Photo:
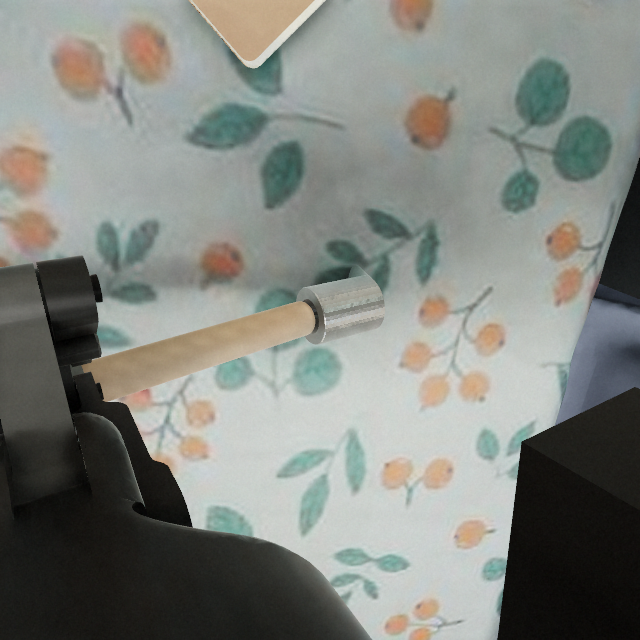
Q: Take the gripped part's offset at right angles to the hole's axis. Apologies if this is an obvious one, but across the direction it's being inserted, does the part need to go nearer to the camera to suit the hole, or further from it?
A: further
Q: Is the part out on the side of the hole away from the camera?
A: No
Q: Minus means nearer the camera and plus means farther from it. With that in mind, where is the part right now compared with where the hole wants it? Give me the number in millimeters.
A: -3.9 mm
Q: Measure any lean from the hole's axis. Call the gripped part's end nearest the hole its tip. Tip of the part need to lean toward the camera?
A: Yes
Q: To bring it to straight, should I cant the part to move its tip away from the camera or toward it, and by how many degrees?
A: Tip toward the camera, 6°
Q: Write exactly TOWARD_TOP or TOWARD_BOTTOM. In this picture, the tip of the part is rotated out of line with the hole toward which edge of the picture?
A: TOWARD_TOP
